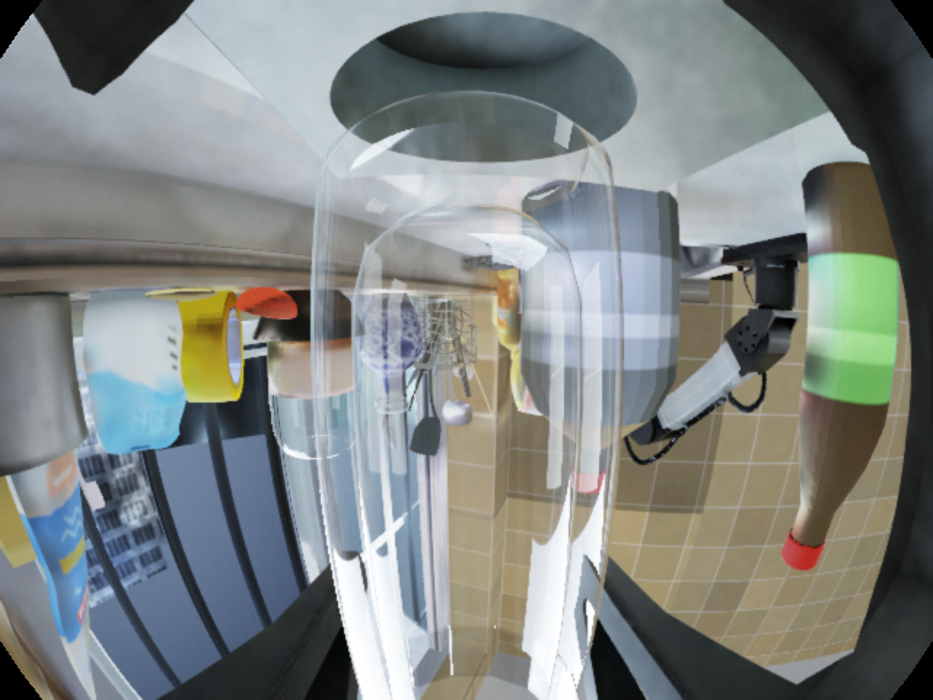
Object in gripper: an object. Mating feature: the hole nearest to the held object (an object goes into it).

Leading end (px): (465,162)
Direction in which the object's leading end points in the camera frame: [-0.01, -1.00, -0.02]

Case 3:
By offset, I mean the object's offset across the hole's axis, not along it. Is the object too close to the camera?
No.

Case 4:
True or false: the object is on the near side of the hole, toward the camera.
False
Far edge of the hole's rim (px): (481,162)

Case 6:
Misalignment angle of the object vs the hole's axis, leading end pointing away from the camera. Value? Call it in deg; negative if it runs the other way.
6

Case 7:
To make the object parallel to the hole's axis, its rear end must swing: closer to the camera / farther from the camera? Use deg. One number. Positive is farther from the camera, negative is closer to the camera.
6

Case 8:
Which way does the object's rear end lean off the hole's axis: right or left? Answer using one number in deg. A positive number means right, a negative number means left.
1

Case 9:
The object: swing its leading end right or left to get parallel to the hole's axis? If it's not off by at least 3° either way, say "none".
none
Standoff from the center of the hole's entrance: 10.5 mm
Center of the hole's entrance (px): (483,111)
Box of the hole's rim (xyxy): [330, 11, 636, 162]
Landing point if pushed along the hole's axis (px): (465,120)
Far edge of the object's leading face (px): (467,206)
